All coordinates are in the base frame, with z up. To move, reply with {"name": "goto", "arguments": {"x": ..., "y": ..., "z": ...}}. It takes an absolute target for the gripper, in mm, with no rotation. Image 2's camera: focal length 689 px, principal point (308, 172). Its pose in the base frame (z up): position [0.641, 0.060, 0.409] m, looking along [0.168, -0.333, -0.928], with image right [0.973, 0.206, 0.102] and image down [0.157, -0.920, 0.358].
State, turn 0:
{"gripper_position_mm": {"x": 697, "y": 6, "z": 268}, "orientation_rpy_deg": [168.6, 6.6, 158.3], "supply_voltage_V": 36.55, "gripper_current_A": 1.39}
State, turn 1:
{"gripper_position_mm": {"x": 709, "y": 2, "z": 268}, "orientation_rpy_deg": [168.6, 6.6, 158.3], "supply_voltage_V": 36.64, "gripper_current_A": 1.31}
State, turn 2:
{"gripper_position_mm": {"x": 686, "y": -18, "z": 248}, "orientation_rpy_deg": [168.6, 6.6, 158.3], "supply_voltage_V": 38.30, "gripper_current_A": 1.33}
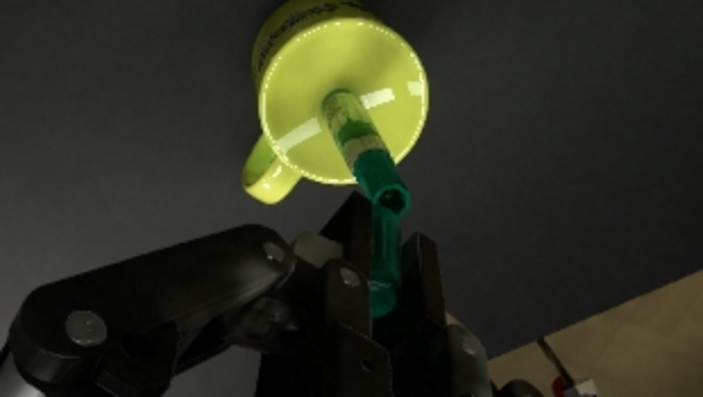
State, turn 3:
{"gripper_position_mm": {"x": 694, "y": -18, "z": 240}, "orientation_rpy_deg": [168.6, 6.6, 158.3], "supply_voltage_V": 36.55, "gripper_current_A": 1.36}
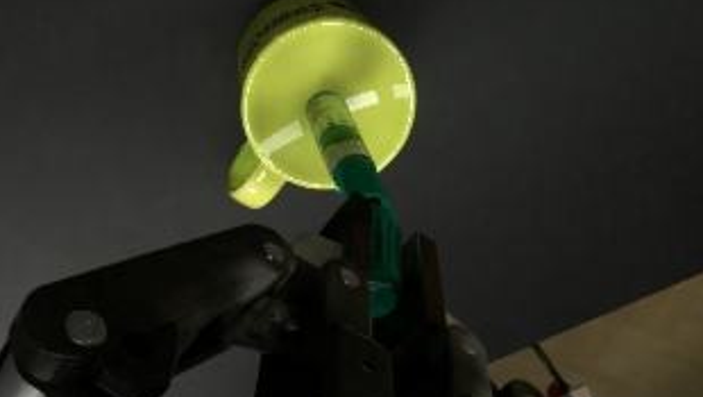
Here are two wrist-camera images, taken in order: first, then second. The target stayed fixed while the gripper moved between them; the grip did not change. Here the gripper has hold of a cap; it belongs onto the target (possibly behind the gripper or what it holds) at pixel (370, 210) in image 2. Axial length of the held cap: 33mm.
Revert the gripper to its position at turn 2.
{"name": "goto", "arguments": {"x": 686, "y": -18, "z": 248}}

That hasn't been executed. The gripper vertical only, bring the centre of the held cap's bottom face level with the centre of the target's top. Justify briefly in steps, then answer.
Now at {"x": 694, "y": -18, "z": 240}
Move by {"x": 0, "y": 0, "z": -18}
x: 694 + 0 = 694
y: -18 + 0 = -18
z: 240 - 18 = 222
Final answer: {"name": "goto", "arguments": {"x": 694, "y": -18, "z": 222}}

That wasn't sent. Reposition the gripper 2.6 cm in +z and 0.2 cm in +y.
{"name": "goto", "arguments": {"x": 694, "y": -16, "z": 266}}
